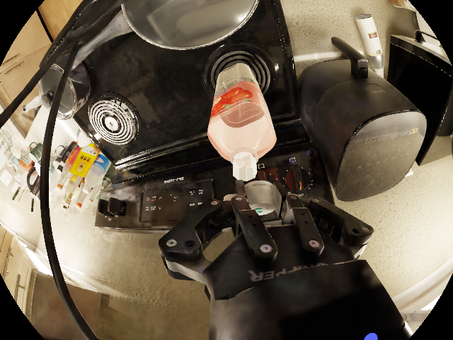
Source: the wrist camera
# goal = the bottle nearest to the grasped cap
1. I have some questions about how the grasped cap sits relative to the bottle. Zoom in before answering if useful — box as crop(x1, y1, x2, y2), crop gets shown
crop(200, 140, 300, 240)
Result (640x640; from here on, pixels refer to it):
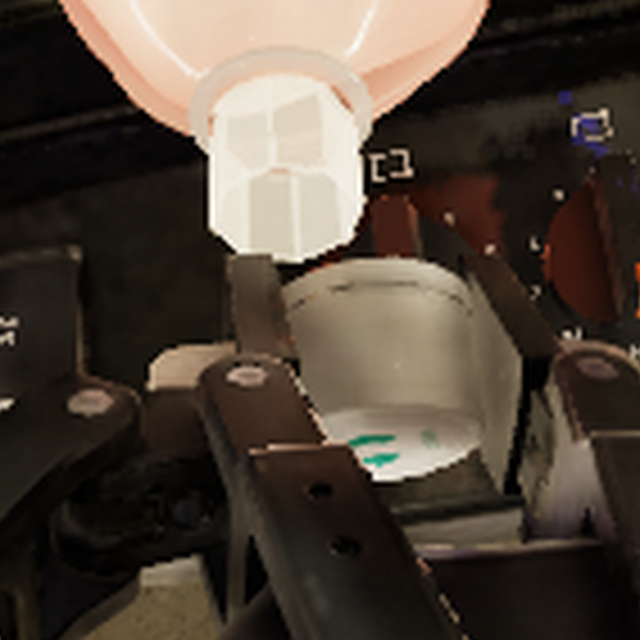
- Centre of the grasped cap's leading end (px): (368, 308)
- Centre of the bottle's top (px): (285, 215)
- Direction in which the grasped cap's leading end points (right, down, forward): [0.00, -0.82, 0.58]
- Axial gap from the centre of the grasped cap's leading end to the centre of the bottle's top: 20.1 mm
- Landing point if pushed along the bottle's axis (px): (358, 208)

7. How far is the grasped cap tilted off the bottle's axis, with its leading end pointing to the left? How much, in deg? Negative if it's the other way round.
+1

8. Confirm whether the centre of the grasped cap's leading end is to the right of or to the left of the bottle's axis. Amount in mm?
Right, 12.2 mm

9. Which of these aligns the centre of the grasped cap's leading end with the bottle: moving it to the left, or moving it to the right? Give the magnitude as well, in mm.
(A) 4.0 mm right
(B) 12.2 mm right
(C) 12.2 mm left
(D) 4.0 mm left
C

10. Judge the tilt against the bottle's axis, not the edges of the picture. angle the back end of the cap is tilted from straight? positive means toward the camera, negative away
-6°

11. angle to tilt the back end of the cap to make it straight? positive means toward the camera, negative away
+6°
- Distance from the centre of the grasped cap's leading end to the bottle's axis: 12.2 mm
